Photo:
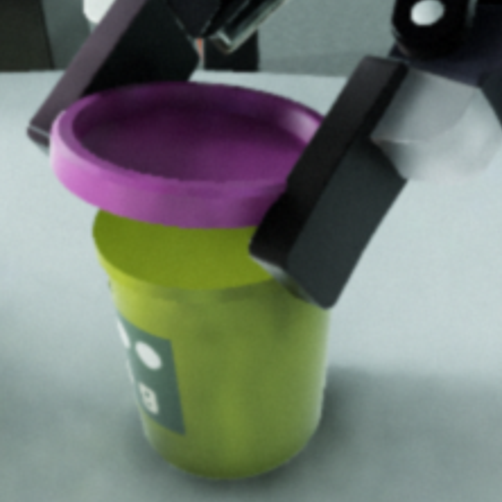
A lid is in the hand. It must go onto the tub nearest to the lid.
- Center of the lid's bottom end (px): (198, 161)
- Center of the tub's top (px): (219, 212)
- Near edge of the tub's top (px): (228, 288)
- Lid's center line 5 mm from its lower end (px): (199, 135)
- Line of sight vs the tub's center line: 59°
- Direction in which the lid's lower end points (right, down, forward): [-0.08, 0.93, 0.35]
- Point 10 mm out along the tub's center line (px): (214, 165)
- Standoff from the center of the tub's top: 13.9 mm
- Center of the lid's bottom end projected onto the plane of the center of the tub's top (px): (205, 229)
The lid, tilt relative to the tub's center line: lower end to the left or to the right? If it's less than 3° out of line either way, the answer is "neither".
Left
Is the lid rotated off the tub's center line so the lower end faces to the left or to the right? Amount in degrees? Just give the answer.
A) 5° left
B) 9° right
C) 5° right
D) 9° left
D
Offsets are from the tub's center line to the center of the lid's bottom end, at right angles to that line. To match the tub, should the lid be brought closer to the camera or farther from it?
Farther
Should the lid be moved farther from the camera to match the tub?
Yes
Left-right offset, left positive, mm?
2.8 mm
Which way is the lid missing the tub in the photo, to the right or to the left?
It's missing it to the left.
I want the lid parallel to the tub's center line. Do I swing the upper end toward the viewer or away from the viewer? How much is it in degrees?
Toward, 4°
